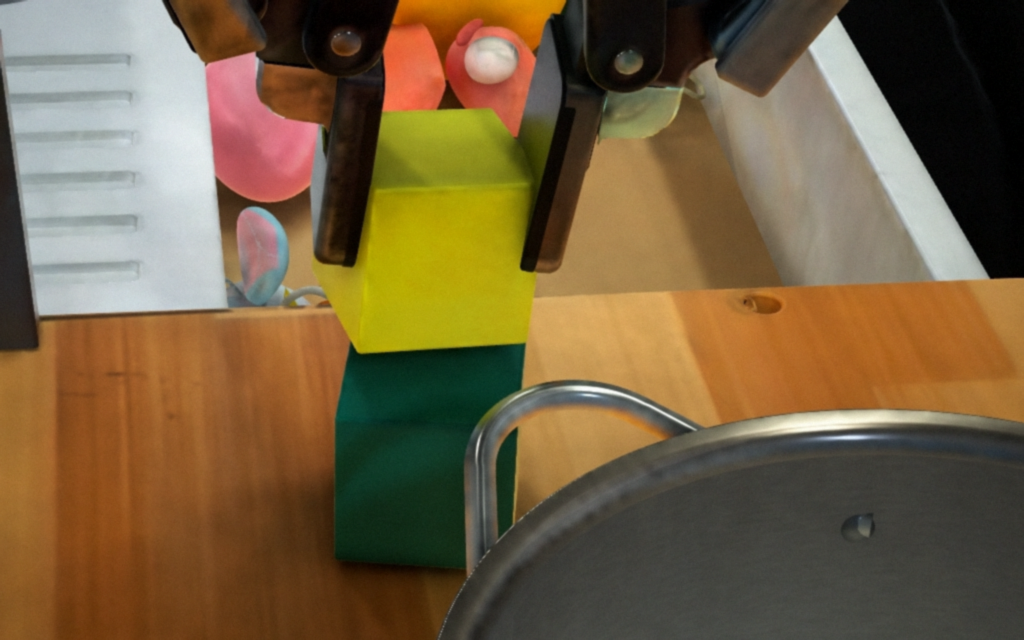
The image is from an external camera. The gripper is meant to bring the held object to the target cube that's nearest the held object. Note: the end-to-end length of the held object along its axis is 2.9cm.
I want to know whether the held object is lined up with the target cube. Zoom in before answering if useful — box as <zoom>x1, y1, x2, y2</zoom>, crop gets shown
<zoom>210, 170, 640, 600</zoom>
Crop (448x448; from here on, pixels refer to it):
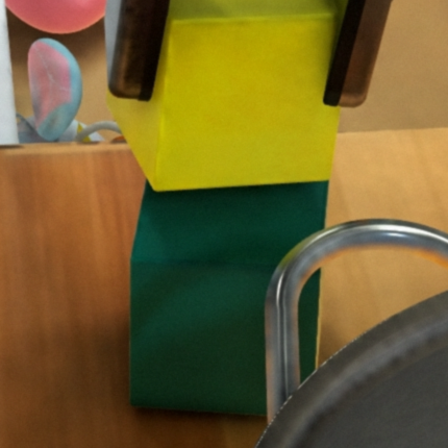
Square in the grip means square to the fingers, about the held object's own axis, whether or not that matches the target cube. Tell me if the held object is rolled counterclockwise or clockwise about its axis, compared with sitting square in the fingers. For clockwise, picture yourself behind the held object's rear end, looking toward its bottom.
counterclockwise
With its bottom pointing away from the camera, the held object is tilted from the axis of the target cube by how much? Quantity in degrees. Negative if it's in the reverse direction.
-4
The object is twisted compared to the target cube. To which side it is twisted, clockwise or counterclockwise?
Counterclockwise
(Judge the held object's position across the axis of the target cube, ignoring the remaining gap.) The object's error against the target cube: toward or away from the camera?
Away
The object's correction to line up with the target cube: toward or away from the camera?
Toward
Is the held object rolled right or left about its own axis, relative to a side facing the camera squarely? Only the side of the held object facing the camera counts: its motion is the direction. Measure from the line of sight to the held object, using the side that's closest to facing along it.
right
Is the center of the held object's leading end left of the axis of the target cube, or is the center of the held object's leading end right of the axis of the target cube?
left
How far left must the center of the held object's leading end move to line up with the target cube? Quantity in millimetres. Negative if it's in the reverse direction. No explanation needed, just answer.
-2.9
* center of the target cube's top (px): (232, 211)
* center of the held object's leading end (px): (216, 142)
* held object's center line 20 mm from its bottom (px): (229, 29)
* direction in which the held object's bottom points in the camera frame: [-0.12, 0.87, 0.47]
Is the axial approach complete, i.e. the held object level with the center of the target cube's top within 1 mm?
no
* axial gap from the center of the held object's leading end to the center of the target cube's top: 7.6 mm
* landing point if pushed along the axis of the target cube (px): (215, 182)
